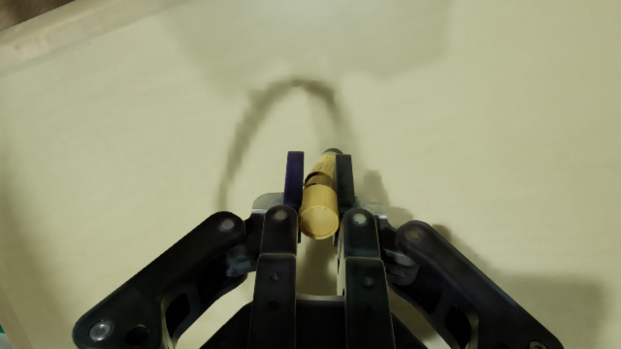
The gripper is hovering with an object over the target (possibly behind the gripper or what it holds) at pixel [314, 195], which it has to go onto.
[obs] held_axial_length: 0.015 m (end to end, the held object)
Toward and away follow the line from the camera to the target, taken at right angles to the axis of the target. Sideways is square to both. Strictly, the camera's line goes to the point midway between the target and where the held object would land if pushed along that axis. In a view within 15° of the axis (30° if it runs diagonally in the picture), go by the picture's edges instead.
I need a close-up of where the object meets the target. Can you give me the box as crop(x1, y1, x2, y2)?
crop(260, 140, 360, 240)
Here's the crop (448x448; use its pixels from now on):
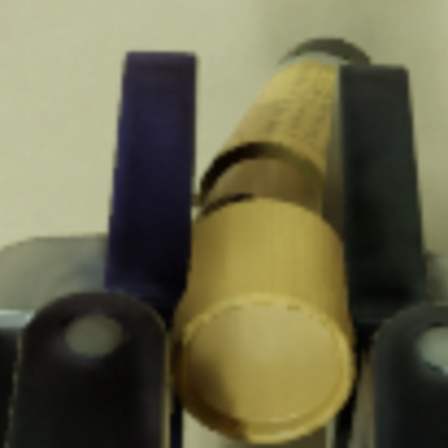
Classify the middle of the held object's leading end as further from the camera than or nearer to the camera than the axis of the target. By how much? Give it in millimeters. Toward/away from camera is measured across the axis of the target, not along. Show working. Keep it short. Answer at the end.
Leading end at [262, 269], target at [243, 249]
Gap along the axis ≈ 16.3 mm
Pushed straight on, it lands at [289, 213]
Its miss has a component of 53.2 px nearer to the camera
Scale that way ≈ 9.43 px/mm
Offset = 53.2 / 9.43 = 5.6 mm
So: 5.6 mm nearer
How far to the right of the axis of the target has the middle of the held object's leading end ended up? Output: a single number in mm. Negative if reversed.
2.5
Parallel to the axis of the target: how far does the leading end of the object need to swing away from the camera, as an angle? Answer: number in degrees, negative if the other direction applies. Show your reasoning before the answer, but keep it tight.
Leading end at [262, 269]
10 mm back along its center line: [262, 335]
If it were straight, that would be at [242, 310]
The difference has a component of 15.6 px further from the camera
At about 10.83 px/mm, that's 15.6 / 10.83 = 1.4 mm
Its tail end leans asin(1.4 / 10) = 8° that way, so its leading end points nearer to the camera
So: 8
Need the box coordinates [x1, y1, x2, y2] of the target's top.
[186, 194, 300, 303]
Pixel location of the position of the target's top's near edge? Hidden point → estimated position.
[268, 200]
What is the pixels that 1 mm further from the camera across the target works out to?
9.3
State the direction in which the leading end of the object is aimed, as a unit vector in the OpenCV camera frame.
[0.02, -0.50, 0.87]
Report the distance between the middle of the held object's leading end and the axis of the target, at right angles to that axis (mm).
6.2
